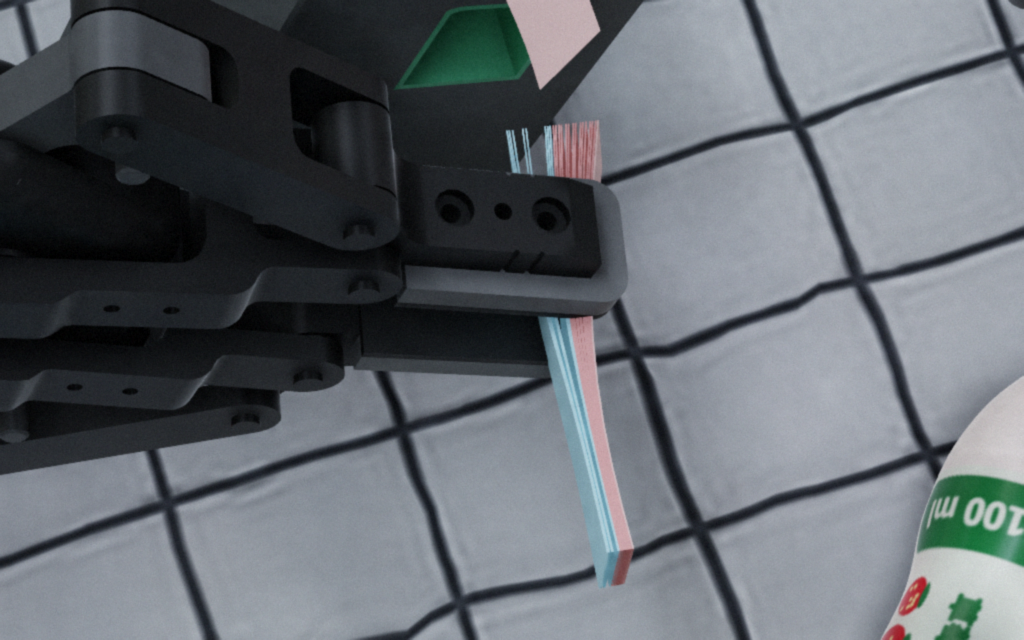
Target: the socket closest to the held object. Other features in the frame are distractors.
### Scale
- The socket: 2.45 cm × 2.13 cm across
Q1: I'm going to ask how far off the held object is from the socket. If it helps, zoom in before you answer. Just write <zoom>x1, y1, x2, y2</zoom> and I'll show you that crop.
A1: <zoom>230, 0, 830, 600</zoom>
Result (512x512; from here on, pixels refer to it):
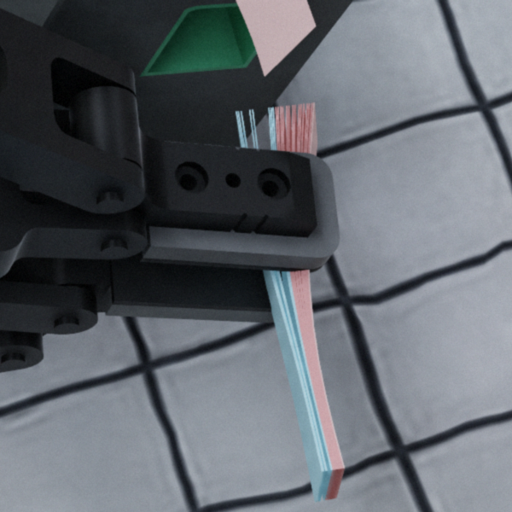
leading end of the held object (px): (277, 125)
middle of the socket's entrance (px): (217, 38)
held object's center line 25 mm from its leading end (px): (292, 240)
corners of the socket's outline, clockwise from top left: (191, 7), (289, 3), (241, 68), (146, 72)
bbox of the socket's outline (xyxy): [146, 3, 289, 72]
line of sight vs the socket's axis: 63°
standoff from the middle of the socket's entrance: 20.0 mm
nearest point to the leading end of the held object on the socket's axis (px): (244, 127)
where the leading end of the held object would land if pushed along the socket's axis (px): (249, 37)
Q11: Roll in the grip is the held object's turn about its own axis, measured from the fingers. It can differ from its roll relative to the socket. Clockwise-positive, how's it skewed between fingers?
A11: -22°
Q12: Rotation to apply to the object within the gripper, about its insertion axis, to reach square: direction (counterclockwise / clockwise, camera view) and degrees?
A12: clockwise, 22°
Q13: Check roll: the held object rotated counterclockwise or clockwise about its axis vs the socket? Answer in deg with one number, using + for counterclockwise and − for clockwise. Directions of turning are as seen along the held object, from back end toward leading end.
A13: 26
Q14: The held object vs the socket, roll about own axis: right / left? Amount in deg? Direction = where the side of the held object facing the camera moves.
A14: left, 26°
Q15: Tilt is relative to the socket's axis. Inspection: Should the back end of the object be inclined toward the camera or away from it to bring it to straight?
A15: The back end should be inclined 3° away from the camera.
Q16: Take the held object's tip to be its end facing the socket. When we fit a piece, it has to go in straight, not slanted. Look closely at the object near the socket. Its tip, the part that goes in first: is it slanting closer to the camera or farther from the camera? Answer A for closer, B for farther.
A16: B
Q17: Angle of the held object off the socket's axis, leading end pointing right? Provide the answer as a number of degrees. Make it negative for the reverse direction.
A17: 9
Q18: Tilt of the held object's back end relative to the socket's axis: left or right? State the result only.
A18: left
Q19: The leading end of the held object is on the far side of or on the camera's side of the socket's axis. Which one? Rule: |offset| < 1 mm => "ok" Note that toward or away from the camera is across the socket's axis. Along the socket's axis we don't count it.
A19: far side
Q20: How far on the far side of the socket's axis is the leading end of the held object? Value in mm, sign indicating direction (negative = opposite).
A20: 3.8
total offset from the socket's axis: 7.2 mm
